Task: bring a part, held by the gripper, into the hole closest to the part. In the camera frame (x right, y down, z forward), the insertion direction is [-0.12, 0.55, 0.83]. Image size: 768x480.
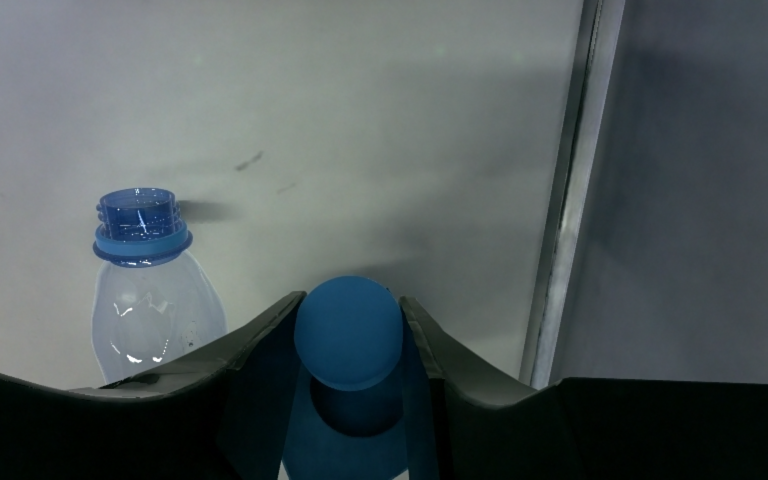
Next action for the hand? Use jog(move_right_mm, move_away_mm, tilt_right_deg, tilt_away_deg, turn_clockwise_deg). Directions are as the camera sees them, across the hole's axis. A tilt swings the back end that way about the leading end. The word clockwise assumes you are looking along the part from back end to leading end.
jog(6.4, -5.4, 7, 9, 0)
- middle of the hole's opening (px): (361, 381)
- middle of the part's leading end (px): (351, 336)
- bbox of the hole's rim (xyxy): [309, 332, 412, 437]
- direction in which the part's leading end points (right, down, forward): [0.02, 0.44, 0.90]
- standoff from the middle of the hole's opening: 26.6 mm
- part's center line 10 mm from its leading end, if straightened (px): (353, 323)
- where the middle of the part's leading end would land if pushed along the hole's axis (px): (347, 363)
